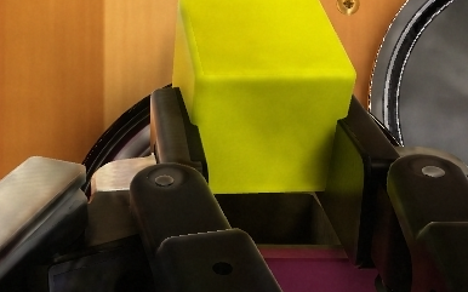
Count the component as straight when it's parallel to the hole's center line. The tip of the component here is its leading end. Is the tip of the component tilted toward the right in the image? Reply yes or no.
no
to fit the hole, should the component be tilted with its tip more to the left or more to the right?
right
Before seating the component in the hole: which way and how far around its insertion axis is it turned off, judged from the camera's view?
counterclockwise 4°
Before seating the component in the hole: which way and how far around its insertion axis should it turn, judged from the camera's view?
clockwise 4°
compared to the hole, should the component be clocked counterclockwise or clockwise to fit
clockwise
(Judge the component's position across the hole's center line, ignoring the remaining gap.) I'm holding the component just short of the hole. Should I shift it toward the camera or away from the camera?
I should shift it away from the camera.
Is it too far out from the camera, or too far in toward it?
Too far in toward the camera, 6.8 mm.
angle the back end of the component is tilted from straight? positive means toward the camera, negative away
+24°
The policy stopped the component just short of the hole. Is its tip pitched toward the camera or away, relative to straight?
Its tip is pitched away from the camera.
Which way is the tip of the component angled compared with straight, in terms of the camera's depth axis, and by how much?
Away from the camera, 24°
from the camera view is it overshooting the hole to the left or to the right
to the left
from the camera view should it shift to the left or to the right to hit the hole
to the right
